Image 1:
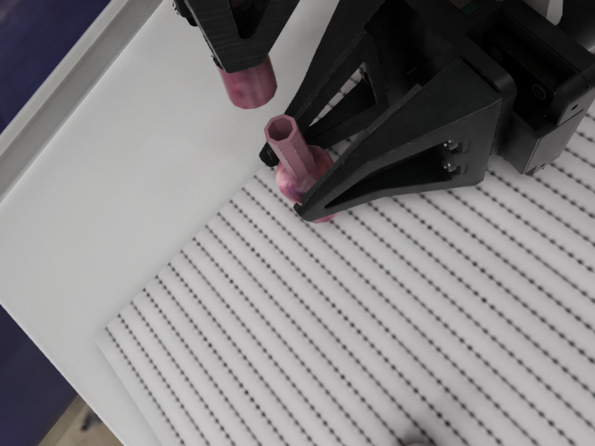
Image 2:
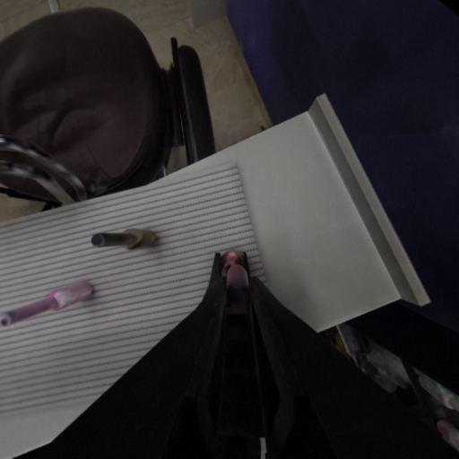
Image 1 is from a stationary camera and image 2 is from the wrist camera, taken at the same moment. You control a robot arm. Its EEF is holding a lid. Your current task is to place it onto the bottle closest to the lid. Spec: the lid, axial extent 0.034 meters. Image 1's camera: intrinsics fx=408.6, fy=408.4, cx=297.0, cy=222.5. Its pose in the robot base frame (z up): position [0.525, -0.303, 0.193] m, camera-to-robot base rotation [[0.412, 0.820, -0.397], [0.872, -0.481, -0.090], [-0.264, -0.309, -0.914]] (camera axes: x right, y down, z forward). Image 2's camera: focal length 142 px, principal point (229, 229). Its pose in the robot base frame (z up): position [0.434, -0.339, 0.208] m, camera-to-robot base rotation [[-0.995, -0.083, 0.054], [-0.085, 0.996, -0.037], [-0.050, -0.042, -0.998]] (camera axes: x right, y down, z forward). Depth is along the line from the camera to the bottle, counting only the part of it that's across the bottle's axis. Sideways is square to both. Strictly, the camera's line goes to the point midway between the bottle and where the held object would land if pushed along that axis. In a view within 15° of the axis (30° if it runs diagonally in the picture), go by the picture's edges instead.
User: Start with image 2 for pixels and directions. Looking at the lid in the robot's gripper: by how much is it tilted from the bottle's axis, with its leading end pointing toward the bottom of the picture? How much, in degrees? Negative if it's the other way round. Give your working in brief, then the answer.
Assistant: Leading end at (237, 273)
30 mm back along its center line: (238, 294)
If it were straight, that would be at (237, 286)
The difference has a component of 7.9 px toward the bottom of the picture
At about 1.62 px/mm, that's 7.9 / 1.62 = 4.9 mm
Its rear end leans asin(4.9 / 30) = 9° that way, so its leading end points toward the top of the picture
Final answer: -9
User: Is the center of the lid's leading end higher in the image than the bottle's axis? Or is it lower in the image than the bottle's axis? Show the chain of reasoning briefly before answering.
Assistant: Leading end at (237, 273), bottle at (229, 270)
Gap along the axis ≈ 15.4 mm
Pushed straight on, it lands at (237, 269)
Its miss has a component of 1.0 px toward the top of the picture
Scale that way ≈ 1.07 px/mm
Offset = 1.0 / 1.07 = 0.9 mm
Final answer: Higher
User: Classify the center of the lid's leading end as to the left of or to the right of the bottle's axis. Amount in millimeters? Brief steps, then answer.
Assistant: Leading end at (237, 273), bottle at (229, 270)
Gap along the axis ≈ 15.4 mm
Pushed straight on, it lands at (237, 269)
Its miss has a component of 7.6 px to the right
Scale that way ≈ 1.06 px/mm
Offset = 7.6 / 1.06 = 7.2 mm
Final answer: 7.2 mm right
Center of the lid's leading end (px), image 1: (253, 91)
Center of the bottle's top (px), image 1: (280, 129)
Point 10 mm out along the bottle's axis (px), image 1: (271, 113)
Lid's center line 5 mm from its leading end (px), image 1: (249, 79)
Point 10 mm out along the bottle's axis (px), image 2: (228, 273)
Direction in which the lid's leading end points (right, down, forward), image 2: [0.03, -0.12, 0.99]
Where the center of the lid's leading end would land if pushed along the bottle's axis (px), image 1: (268, 116)
